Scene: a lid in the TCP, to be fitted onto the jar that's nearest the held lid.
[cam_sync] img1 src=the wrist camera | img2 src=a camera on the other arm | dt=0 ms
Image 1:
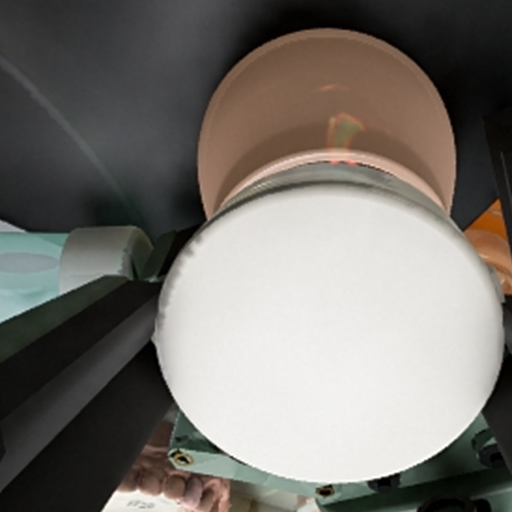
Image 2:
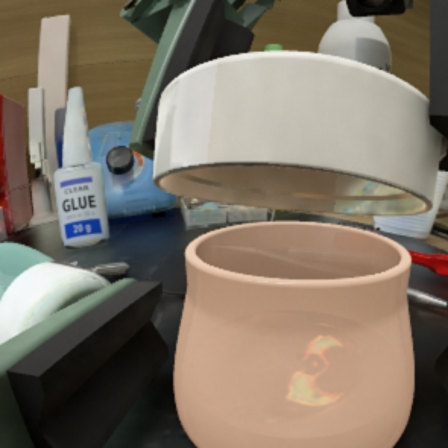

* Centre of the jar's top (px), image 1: (331, 263)
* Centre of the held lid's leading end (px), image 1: (331, 310)
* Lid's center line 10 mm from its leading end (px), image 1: (330, 336)
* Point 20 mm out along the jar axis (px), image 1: (335, 334)
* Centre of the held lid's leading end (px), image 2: (292, 197)
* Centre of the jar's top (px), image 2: (298, 242)
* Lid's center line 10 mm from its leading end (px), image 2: (297, 151)
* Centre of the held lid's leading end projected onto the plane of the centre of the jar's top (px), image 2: (291, 245)
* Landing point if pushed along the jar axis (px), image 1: (330, 275)
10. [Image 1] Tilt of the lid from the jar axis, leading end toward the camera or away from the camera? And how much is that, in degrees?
Away, 16°
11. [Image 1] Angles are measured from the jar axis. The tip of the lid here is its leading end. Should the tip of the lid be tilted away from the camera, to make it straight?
No
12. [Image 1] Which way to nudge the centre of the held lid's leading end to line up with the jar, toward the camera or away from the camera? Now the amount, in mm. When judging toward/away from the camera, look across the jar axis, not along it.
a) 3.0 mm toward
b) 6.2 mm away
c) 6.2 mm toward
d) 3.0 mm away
a
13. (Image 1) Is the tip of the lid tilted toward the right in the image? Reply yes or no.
yes
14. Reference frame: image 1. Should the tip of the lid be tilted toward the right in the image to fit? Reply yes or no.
no
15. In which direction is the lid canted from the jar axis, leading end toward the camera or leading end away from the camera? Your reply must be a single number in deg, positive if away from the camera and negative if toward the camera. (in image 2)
-16
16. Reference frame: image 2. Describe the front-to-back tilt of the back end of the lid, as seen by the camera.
Leaning away from the camera
